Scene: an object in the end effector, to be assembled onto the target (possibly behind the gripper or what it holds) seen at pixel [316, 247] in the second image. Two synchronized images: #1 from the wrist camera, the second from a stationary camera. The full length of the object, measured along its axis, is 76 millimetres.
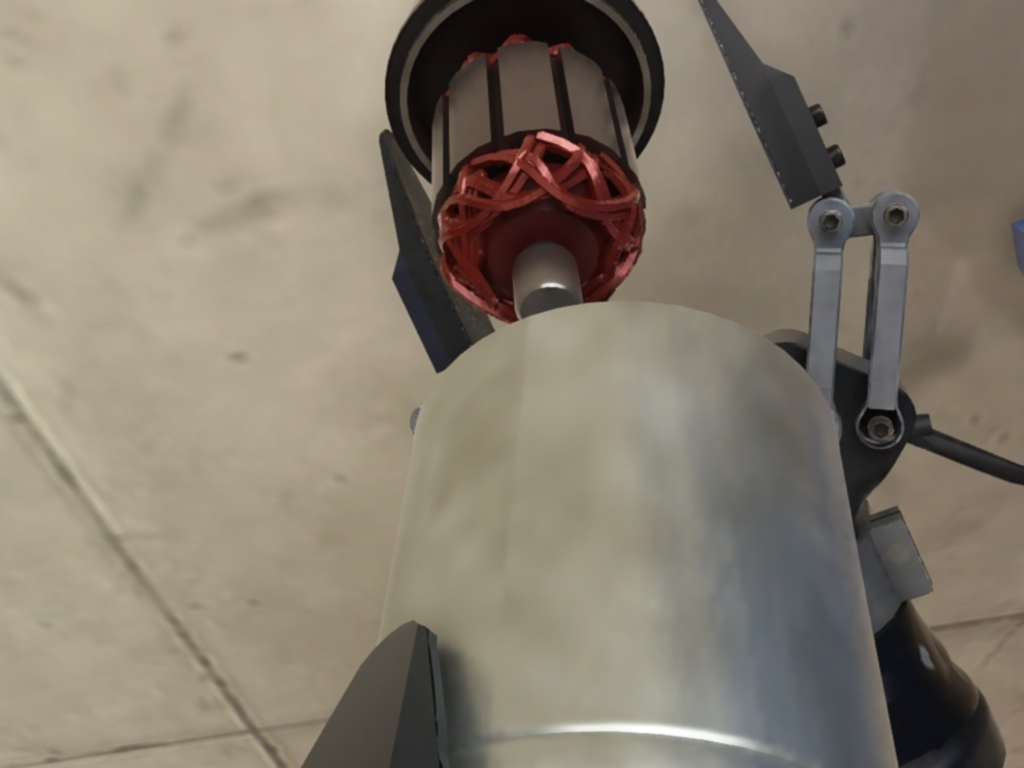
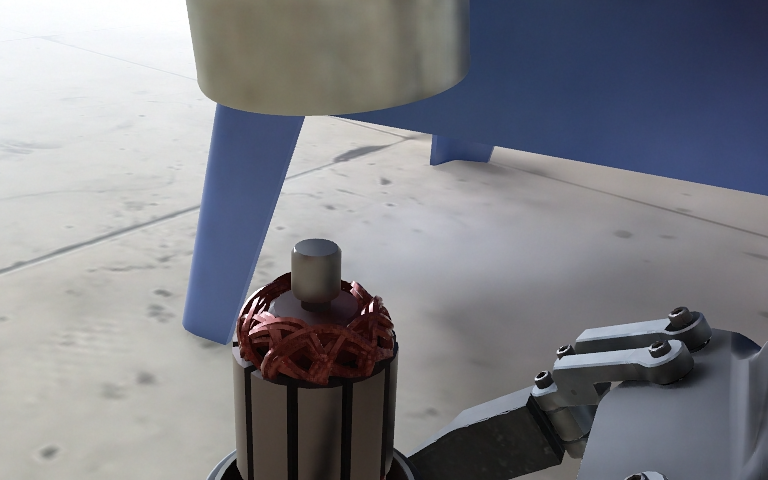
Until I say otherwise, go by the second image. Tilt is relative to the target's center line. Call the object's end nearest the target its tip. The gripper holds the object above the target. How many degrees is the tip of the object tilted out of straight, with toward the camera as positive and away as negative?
-4°
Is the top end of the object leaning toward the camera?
Yes
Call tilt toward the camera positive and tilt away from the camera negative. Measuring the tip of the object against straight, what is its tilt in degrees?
-4°
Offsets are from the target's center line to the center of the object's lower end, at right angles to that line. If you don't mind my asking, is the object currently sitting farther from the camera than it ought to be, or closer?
farther
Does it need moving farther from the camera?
No.
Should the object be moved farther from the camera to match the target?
No
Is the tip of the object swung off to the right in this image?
Yes.
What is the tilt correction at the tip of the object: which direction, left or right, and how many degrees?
Left, 6°
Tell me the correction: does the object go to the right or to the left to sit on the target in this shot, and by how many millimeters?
To the left, 3.7 millimeters
